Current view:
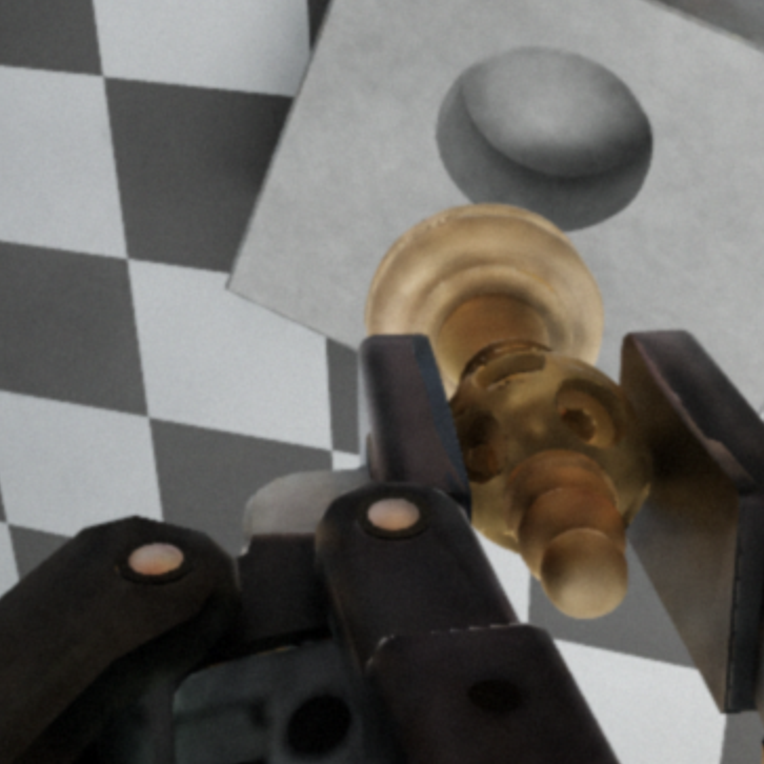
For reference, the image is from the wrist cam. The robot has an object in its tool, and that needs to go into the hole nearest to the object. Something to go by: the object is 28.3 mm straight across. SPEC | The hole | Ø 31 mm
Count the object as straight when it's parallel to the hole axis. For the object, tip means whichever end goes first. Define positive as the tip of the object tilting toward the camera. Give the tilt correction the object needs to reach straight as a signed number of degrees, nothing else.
20

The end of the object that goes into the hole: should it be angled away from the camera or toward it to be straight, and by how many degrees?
Toward the camera, 20°

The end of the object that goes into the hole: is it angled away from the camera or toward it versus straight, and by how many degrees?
Away from the camera, 20°

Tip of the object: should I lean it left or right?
Right.

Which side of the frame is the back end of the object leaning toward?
Right

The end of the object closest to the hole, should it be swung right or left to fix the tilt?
It should be swung right.
